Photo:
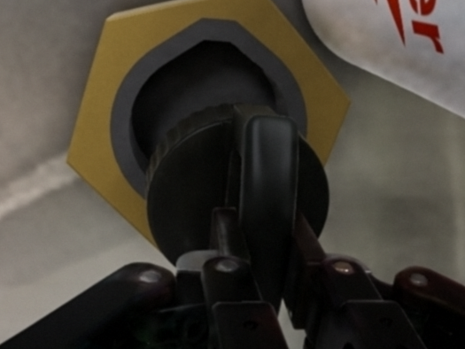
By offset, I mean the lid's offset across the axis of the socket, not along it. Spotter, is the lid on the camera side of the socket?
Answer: No
